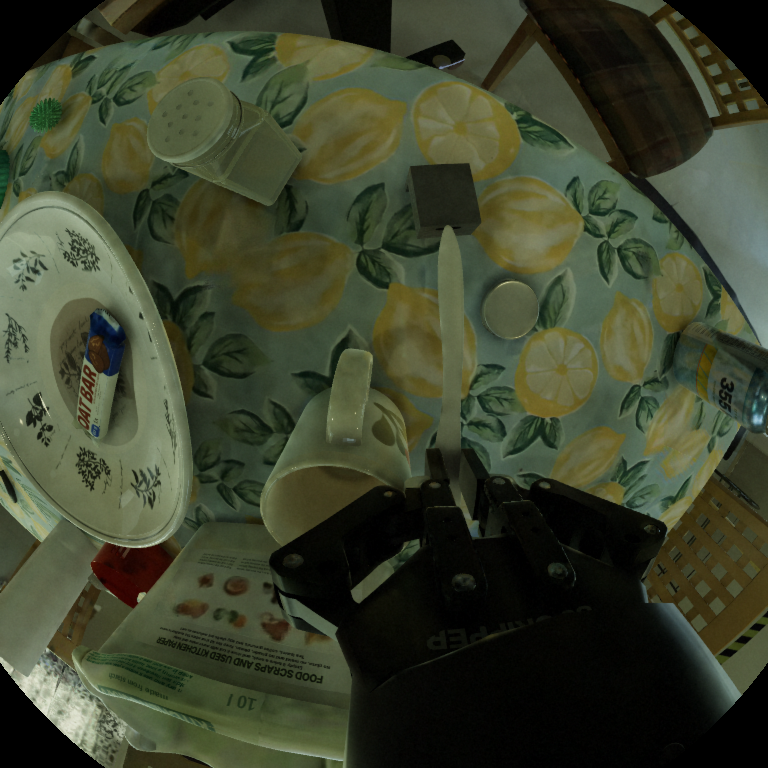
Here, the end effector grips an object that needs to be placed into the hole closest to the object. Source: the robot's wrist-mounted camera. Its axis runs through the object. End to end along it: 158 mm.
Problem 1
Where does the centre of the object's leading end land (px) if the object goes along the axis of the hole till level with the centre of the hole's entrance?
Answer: (447, 223)
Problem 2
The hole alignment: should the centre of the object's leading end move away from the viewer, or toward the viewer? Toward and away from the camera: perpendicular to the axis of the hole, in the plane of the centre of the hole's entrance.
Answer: Away
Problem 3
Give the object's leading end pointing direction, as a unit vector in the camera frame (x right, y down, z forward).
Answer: [-0.04, -0.98, -0.19]
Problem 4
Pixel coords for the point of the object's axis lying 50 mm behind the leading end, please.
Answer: (451, 327)
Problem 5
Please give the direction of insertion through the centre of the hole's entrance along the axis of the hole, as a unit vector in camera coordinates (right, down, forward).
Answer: [-0.13, -0.98, -0.17]
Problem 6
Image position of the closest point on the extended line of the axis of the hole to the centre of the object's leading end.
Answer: (448, 230)
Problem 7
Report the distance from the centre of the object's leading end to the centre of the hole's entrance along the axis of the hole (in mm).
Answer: 1.1 mm
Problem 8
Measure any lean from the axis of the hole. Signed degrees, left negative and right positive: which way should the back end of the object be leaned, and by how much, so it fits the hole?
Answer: +6°
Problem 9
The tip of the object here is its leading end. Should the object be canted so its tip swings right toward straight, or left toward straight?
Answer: Left
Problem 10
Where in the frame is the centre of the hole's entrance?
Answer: (448, 228)
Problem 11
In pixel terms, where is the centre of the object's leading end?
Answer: (447, 225)
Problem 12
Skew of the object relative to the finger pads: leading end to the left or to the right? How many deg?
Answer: Left, 1 degree
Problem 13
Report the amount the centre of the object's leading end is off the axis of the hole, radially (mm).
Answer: 9.9 mm
